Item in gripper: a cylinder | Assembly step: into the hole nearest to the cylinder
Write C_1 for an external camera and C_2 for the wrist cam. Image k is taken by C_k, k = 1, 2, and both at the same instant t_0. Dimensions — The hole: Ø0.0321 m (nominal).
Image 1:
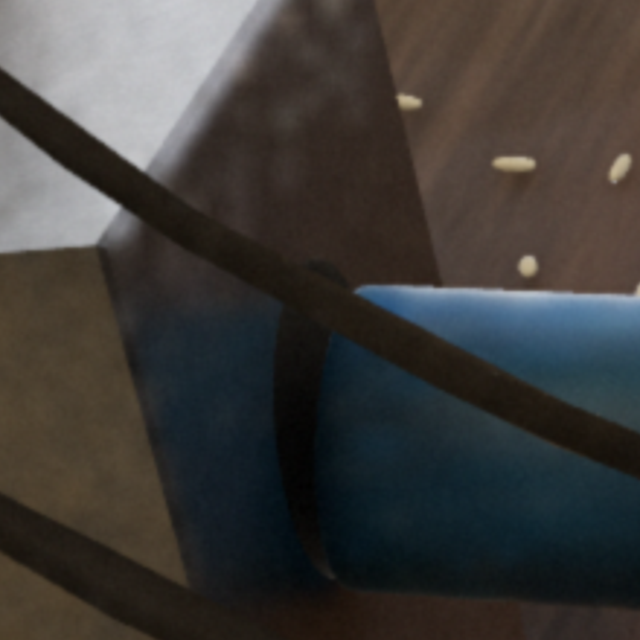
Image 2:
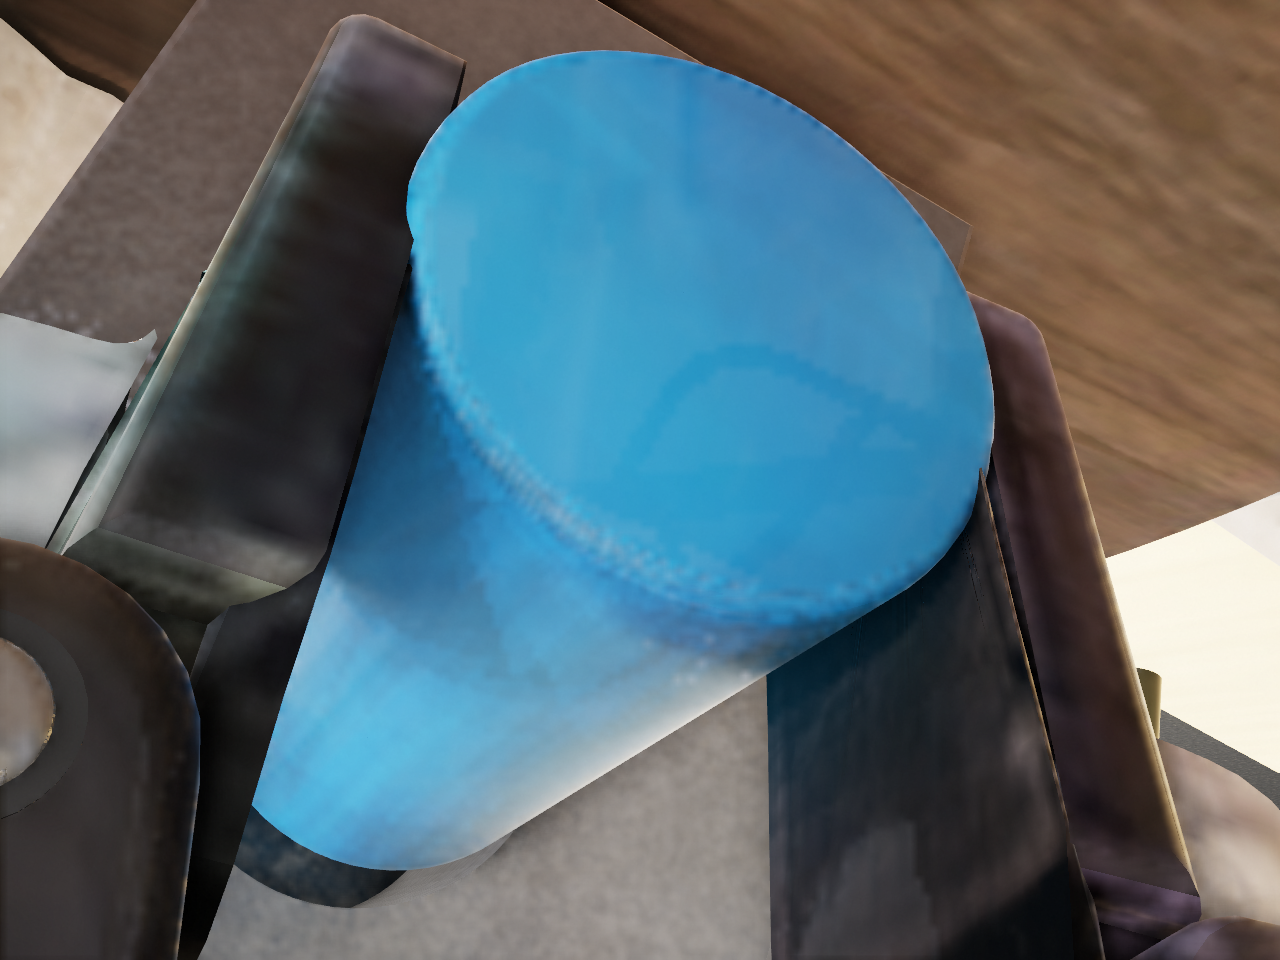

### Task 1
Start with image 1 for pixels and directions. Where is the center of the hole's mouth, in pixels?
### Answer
[328, 417]

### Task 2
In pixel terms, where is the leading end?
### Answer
[353, 437]

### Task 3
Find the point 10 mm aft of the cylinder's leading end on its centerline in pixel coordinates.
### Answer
[451, 443]

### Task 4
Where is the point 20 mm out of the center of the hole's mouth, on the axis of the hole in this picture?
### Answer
[522, 406]

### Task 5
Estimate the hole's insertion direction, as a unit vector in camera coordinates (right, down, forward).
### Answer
[-0.90, 0.09, 0.42]

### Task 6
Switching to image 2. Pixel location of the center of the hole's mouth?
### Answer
[371, 707]

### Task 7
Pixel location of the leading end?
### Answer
[395, 684]

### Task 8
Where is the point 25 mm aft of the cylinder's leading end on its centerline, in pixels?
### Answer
[494, 574]

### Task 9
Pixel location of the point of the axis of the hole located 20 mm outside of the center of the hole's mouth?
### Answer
[427, 659]

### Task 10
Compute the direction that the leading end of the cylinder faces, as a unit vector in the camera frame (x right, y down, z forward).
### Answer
[-0.42, 0.42, 0.80]

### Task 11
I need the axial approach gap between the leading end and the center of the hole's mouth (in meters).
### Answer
0.0024

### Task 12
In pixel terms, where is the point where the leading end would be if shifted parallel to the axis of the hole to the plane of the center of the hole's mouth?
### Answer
[389, 689]

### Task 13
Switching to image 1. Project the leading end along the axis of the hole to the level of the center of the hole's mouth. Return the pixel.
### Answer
[331, 439]

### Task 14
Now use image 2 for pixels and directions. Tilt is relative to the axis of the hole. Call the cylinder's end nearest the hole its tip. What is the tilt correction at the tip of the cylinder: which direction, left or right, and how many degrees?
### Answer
Right, 3°

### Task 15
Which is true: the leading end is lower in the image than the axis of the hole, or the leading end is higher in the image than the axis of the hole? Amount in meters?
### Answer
0.0016 m higher

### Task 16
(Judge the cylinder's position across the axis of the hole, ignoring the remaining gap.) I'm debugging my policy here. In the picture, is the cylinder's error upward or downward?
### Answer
Upward

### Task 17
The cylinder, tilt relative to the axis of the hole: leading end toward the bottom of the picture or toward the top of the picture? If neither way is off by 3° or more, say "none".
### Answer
down

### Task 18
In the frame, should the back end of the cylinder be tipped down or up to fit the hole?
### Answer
down

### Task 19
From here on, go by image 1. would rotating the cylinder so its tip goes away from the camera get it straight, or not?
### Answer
yes

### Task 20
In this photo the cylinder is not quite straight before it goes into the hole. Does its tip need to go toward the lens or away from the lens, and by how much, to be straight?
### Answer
Away from the lens, 4°

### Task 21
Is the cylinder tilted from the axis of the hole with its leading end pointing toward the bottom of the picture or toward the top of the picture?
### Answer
up

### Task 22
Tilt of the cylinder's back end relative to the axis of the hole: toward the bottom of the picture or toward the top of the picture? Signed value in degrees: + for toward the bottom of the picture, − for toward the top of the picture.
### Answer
+7
